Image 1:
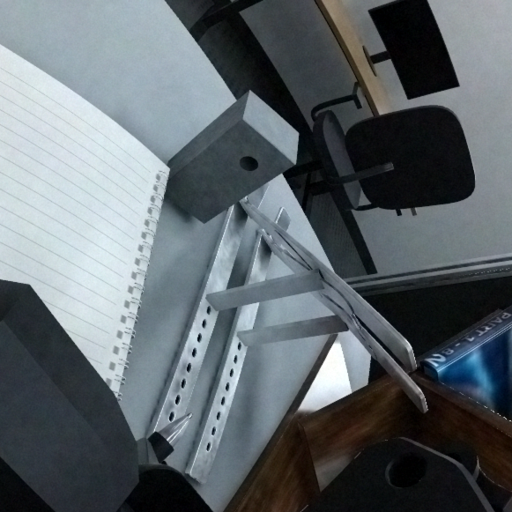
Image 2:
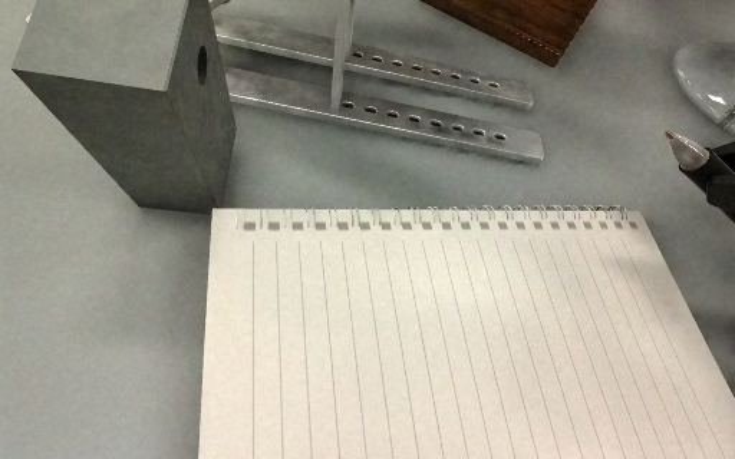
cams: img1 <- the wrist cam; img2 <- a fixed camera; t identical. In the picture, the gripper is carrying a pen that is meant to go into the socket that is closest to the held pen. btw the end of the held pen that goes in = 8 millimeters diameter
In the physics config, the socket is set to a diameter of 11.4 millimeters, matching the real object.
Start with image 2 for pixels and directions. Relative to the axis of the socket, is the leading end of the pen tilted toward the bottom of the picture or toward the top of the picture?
up
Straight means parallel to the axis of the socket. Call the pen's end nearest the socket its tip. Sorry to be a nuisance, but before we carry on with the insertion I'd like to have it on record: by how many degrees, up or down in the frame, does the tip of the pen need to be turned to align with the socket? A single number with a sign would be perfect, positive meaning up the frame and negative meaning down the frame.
-28°
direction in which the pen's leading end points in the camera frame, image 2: [-0.80, -0.55, -0.26]
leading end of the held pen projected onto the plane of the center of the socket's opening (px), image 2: (203, 57)
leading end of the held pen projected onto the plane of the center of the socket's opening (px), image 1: (252, 165)
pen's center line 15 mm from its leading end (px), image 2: (692, 157)
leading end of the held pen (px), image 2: (665, 131)
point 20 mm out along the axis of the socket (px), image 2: (271, 76)
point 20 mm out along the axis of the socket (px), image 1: (243, 185)
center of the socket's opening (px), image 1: (248, 163)
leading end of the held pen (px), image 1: (192, 412)
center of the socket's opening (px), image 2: (202, 65)
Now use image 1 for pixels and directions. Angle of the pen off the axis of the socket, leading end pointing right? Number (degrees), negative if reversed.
28
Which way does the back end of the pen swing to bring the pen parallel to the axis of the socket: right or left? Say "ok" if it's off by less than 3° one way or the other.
right
